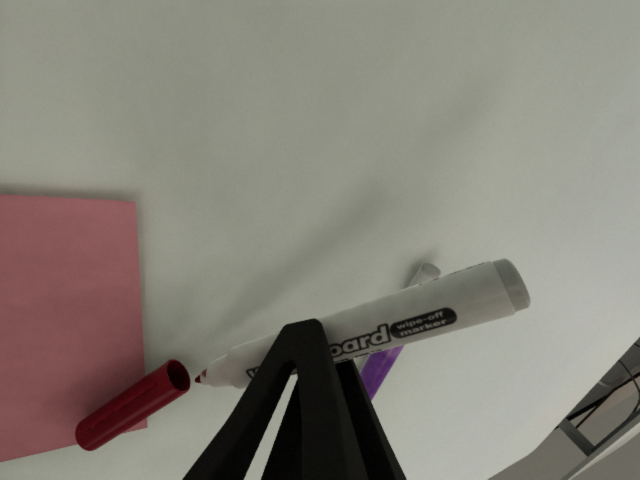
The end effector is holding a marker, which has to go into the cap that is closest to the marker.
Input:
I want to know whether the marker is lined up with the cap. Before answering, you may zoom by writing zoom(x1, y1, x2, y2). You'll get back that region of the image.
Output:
zoom(130, 320, 250, 440)
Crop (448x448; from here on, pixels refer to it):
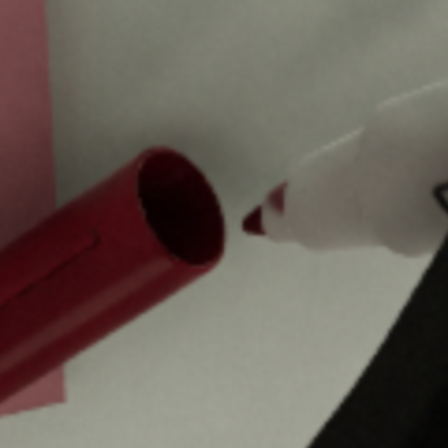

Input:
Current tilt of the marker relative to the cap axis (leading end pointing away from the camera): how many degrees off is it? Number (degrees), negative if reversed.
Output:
22

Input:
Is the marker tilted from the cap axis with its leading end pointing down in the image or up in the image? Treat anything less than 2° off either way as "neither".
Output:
Up
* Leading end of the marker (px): [242, 226]
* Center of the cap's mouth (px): [182, 206]
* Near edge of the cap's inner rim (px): [150, 225]
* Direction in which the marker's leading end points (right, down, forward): [-0.86, 0.38, 0.36]
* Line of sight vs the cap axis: 61°
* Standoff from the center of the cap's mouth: 3.9 mm
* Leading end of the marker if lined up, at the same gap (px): [211, 187]
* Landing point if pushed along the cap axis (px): [213, 245]
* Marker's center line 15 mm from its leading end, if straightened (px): [353, 153]
